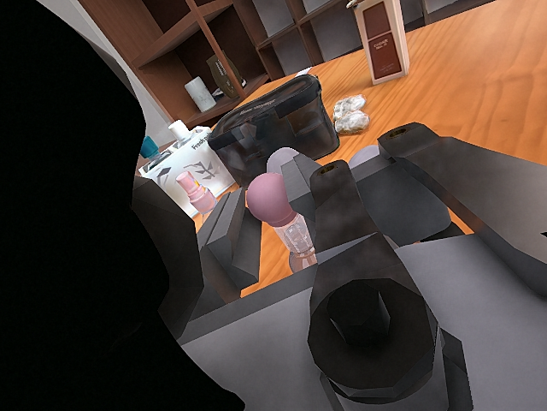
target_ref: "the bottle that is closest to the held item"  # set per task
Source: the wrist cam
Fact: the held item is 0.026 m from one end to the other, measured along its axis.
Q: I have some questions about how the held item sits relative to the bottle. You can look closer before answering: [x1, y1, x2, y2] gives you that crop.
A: [230, 140, 330, 240]
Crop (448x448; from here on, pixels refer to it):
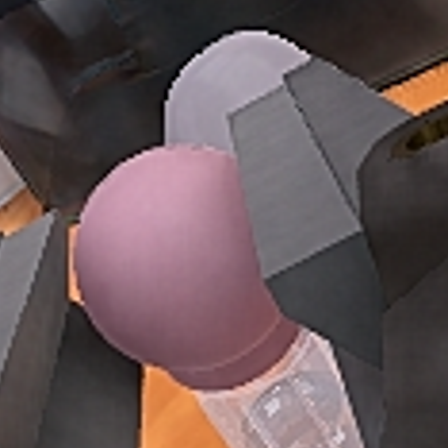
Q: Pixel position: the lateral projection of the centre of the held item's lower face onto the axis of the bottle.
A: [237, 322]
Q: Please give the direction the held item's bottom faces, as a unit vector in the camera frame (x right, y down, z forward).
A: [0.43, 0.60, 0.68]
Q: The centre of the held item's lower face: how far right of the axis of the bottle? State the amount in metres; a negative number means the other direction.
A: -0.001
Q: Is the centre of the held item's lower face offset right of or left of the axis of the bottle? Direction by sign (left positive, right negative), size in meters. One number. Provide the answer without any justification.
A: 0.001
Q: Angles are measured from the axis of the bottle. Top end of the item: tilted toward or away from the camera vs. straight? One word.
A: toward
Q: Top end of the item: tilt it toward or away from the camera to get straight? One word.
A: away
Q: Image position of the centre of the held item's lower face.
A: [231, 325]
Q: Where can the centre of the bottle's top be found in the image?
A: [251, 345]
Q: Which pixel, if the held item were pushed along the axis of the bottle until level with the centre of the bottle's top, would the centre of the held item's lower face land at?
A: [246, 348]
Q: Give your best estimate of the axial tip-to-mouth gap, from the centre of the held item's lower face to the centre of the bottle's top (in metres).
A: 0.004
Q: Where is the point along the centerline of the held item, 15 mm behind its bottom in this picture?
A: [177, 247]
